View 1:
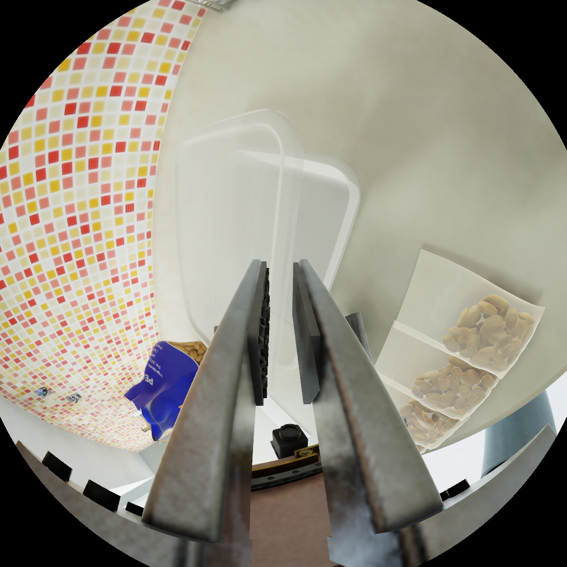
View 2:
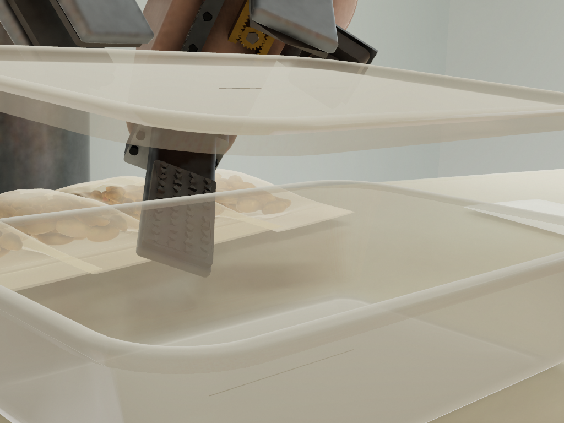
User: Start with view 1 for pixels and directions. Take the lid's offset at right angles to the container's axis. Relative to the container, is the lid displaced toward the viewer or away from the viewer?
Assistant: Toward the viewer
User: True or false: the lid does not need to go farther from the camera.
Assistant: False
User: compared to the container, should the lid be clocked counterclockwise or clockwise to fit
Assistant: clockwise
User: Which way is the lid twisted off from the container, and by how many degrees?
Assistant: Counterclockwise, 6.4°
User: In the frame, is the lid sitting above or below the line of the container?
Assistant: Above
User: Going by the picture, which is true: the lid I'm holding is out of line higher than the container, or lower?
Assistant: higher
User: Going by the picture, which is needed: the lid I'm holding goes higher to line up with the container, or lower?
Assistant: lower
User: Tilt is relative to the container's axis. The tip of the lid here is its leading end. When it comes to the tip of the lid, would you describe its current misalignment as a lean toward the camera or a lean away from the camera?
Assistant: Toward
